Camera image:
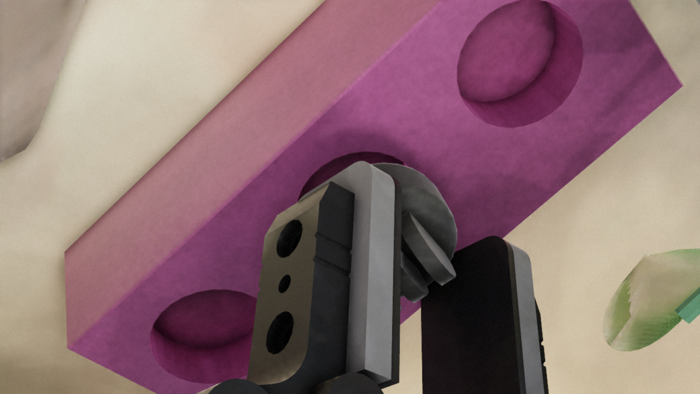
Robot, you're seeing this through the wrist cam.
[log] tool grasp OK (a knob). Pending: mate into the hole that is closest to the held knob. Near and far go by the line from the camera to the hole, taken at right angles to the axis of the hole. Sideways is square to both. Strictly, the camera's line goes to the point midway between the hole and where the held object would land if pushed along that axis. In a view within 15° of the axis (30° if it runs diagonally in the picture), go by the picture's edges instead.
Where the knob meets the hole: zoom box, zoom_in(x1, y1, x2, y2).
zoom_in(180, 0, 540, 360)
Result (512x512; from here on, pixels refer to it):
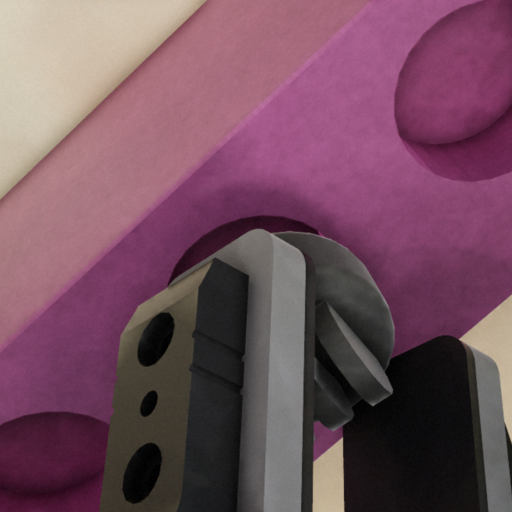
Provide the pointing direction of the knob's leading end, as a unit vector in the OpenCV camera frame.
[-0.25, -0.58, 0.78]
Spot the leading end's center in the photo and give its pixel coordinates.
[281, 311]
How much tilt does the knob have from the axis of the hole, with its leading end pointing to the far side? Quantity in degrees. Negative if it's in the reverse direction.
-1
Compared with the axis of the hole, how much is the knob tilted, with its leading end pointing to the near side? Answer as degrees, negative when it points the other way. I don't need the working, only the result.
1
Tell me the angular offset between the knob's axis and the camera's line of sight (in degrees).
41°
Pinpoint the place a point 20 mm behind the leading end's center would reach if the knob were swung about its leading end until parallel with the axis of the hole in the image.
[333, 403]
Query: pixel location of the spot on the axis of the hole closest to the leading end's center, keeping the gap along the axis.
[290, 356]
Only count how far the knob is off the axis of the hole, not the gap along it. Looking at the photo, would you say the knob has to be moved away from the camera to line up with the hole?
Yes
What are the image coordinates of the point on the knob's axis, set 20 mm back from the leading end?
[325, 409]
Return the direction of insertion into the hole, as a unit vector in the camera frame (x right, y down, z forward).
[-0.29, -0.55, 0.79]
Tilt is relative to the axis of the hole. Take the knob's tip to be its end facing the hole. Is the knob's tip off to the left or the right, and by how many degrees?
The right, 3°
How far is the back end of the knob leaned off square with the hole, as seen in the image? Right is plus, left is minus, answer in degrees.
-3°
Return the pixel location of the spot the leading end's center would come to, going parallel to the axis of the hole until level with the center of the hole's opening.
[249, 253]
